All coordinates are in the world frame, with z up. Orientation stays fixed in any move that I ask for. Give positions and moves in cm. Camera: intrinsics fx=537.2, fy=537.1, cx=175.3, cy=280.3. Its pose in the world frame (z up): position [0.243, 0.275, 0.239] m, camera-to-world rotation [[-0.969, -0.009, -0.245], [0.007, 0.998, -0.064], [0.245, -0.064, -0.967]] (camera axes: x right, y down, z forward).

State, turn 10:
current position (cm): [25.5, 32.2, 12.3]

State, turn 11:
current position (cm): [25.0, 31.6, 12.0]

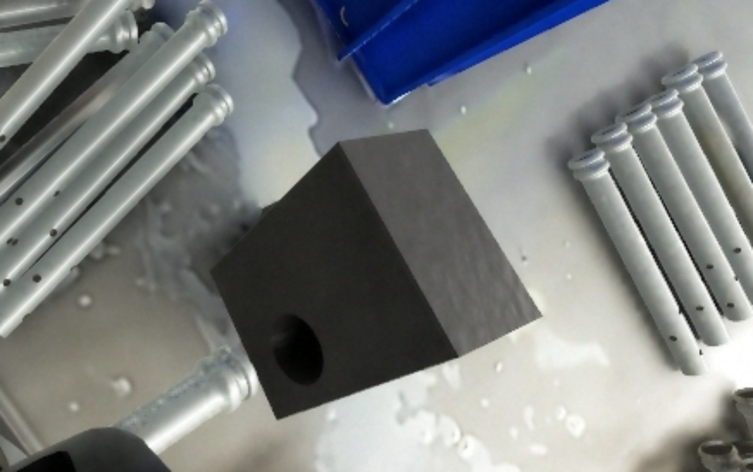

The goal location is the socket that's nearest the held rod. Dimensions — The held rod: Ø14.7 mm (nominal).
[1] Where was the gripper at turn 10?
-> [25.5, 32.2, 12.3]
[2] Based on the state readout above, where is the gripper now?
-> [25.0, 31.6, 12.0]
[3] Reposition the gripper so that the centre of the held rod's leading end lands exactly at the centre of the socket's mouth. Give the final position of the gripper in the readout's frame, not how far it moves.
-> [23.2, 31.2, 11.6]
